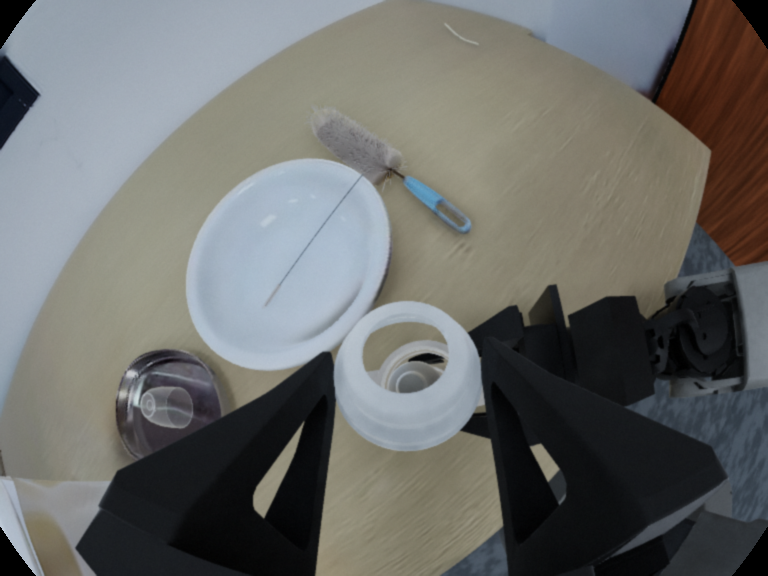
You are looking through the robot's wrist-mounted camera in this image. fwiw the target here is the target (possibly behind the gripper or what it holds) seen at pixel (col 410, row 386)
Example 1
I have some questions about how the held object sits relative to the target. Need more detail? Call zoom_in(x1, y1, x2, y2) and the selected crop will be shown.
zoom_in(260, 250, 520, 510)
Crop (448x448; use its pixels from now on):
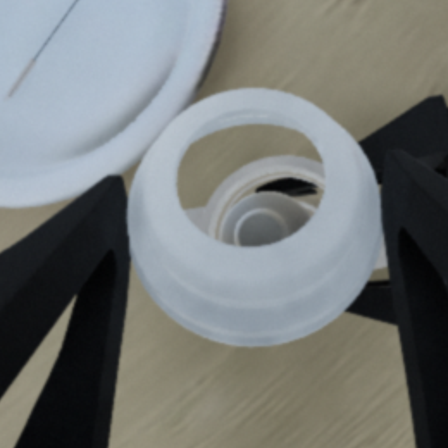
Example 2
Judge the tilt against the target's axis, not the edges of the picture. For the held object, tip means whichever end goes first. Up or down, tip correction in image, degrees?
Up 16°
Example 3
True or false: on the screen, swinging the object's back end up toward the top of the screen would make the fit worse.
True
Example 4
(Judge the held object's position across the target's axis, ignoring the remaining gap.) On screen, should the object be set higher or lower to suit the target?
lower
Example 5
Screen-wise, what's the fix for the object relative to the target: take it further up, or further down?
Take it further down on the screen.
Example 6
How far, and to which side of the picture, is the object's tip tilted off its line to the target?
4° to the left
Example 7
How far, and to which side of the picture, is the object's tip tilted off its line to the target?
4° to the left
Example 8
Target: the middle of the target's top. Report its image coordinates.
(260, 234)
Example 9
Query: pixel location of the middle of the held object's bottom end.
(254, 221)
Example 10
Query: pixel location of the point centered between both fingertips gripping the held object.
(253, 189)
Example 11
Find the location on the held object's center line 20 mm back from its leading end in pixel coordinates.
(251, 182)
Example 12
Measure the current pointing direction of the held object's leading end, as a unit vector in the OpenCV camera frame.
[0.10, 0.59, 0.80]
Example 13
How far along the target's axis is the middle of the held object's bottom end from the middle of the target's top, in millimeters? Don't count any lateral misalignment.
Unclear when looking along the axis: roughly 0 to 10 mm. A look from the side would help.
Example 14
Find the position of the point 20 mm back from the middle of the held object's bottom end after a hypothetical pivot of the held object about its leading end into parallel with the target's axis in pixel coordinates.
(243, 214)
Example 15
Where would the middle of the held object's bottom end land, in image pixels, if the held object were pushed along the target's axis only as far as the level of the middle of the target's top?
(258, 223)
